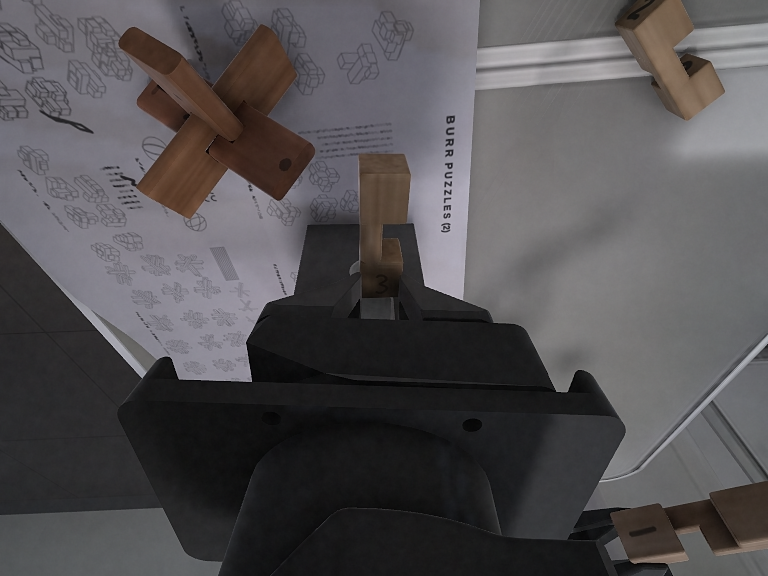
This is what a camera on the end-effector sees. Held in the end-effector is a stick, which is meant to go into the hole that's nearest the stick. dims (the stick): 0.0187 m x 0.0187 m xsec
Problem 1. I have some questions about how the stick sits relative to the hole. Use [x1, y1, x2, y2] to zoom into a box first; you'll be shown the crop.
[290, 130, 500, 340]
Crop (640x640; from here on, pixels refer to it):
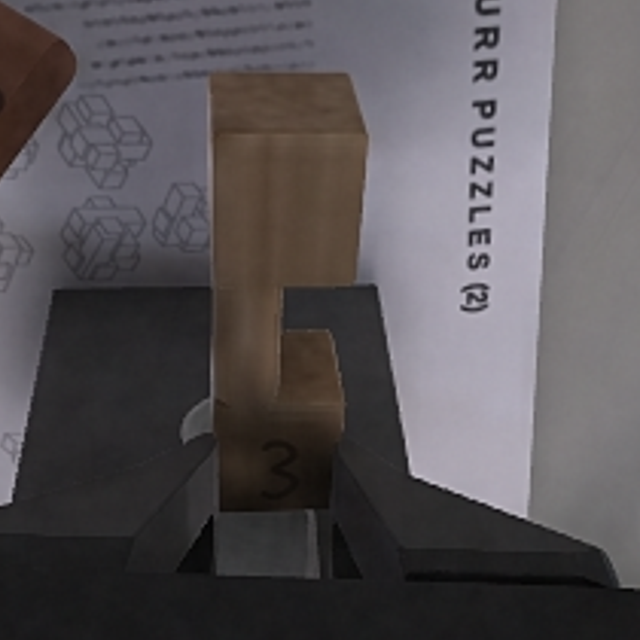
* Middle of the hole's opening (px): [246, 557]
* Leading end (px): [271, 473]
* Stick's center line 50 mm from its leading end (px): [282, 188]
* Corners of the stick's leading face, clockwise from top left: [211, 437], [323, 434], [336, 512], [215, 516]
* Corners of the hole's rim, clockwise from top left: [183, 513], [308, 510], [315, 604], [179, 608]
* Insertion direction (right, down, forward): [-0.01, 0.73, 0.68]
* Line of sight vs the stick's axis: 48 degrees
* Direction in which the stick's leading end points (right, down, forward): [-0.04, 0.74, 0.67]
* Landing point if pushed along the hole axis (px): [271, 538]
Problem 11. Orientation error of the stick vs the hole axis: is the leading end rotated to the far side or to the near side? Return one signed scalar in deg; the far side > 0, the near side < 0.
0
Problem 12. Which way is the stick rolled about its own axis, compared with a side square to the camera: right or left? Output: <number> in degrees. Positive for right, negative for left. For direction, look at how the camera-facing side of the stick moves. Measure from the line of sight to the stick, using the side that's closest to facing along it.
6
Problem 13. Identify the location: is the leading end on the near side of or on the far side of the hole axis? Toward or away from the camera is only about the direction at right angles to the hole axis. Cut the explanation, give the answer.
Far side
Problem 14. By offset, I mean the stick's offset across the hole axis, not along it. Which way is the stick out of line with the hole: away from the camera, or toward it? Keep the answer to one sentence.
It is out of line away from the camera.
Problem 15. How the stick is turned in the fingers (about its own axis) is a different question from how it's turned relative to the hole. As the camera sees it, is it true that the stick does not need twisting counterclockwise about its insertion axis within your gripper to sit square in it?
Yes
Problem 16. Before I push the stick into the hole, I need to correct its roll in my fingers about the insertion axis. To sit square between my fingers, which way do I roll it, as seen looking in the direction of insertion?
Clockwise
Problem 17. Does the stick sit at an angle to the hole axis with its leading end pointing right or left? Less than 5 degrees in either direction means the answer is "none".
none
